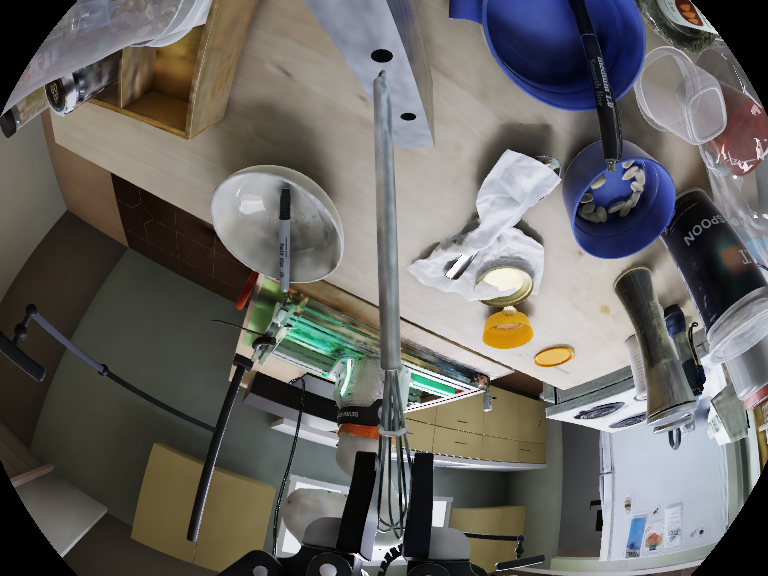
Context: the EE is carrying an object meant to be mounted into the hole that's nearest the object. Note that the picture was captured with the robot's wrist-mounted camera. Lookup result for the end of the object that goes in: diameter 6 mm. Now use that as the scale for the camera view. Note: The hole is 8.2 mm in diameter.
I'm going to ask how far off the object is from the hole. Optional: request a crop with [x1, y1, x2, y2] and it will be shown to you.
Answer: [330, 30, 450, 150]
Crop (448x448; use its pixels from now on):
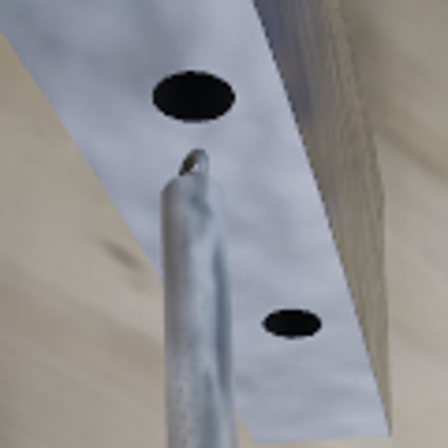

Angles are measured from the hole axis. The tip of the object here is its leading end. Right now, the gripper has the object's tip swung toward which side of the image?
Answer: Left

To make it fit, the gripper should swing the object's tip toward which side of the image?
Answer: Right

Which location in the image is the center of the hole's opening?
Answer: (193, 97)

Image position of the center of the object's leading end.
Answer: (191, 154)

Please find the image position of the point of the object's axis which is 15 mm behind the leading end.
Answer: (196, 271)

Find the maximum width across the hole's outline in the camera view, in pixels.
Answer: 83 px

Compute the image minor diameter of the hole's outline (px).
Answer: 51 px

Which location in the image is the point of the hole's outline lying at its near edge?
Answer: (194, 71)

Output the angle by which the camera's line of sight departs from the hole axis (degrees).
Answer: 47 deg

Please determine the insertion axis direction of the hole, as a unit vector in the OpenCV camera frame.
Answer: [0.02, -1.00, -0.04]

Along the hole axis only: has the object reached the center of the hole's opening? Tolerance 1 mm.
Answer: No

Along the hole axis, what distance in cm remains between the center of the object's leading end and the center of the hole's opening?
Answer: 0.83 cm

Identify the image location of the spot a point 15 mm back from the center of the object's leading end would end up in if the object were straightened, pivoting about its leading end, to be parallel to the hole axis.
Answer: (187, 273)

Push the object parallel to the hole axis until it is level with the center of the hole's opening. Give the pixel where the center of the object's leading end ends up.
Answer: (193, 96)

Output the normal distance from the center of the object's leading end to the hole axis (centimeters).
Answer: 0.01 cm
